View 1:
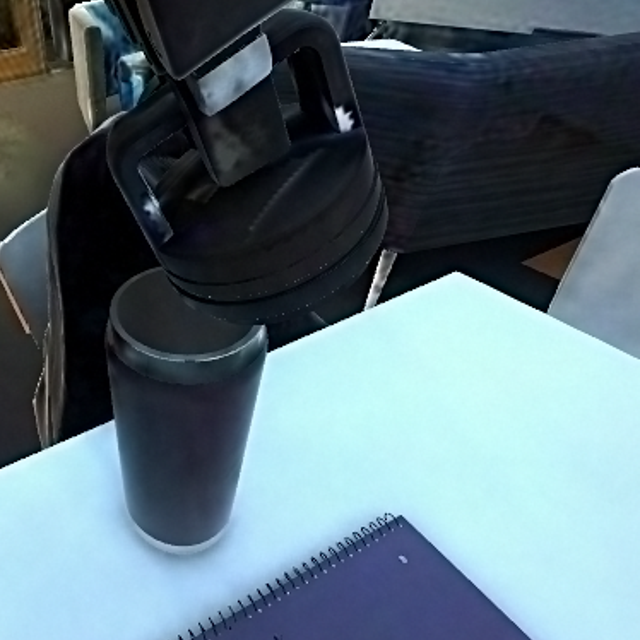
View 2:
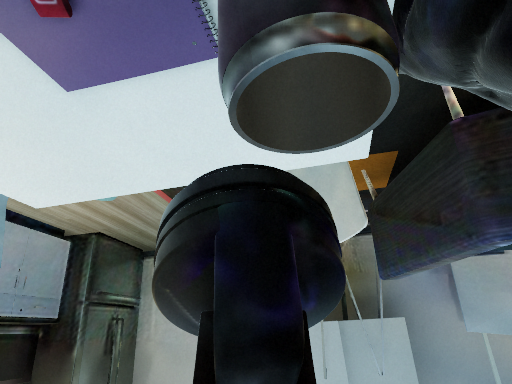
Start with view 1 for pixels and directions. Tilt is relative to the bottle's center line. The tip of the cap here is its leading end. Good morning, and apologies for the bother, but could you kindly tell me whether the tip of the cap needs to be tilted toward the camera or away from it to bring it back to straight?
Toward
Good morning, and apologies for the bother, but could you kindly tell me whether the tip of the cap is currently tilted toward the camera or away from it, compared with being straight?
Away
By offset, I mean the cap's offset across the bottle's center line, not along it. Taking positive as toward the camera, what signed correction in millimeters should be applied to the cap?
-19 mm
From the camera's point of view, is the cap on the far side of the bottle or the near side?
The near side
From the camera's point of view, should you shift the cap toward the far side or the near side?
The far side
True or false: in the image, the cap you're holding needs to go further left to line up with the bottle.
True
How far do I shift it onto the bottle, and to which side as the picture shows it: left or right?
34 mm to the left
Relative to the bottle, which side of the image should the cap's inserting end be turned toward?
Left
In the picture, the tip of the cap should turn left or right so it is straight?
left
